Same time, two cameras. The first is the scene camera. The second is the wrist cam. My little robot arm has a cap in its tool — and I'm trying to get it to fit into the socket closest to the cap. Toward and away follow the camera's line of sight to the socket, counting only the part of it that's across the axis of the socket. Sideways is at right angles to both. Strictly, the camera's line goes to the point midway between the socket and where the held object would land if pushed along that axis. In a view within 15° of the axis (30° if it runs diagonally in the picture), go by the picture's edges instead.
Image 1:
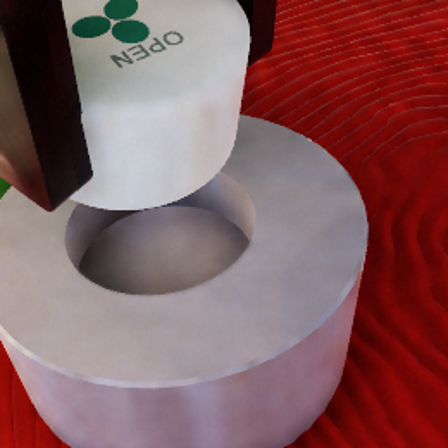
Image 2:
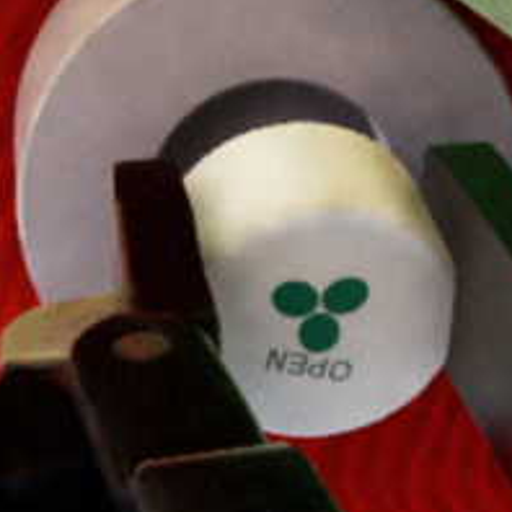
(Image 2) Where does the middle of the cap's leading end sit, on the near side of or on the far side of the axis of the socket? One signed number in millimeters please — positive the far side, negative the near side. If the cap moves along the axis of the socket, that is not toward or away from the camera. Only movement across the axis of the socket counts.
-2.2
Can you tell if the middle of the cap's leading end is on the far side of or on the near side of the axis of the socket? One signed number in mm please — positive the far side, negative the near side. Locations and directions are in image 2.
-2.2
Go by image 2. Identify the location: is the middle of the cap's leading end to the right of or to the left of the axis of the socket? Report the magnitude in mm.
Left, 0.1 mm
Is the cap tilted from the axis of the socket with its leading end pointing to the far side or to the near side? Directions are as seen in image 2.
Near side
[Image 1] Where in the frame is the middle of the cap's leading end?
[128, 135]
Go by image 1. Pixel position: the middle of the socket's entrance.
[156, 223]
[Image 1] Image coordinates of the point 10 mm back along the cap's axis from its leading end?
[127, 78]
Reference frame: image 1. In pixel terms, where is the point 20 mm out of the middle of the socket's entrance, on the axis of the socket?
[140, 120]
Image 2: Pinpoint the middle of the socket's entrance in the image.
[272, 200]
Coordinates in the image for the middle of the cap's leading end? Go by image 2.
[289, 236]
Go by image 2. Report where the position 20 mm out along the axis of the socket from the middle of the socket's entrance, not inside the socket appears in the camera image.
[303, 261]
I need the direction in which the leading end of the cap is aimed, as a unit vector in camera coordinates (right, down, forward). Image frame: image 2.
[-0.04, -0.44, 0.90]
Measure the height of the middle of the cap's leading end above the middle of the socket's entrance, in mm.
17.2 mm
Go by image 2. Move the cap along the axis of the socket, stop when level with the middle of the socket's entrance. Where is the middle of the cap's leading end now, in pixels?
[264, 185]
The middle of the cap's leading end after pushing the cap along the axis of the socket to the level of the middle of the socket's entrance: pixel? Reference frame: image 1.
[144, 221]
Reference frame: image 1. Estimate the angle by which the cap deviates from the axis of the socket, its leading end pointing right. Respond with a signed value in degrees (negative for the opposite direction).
-7
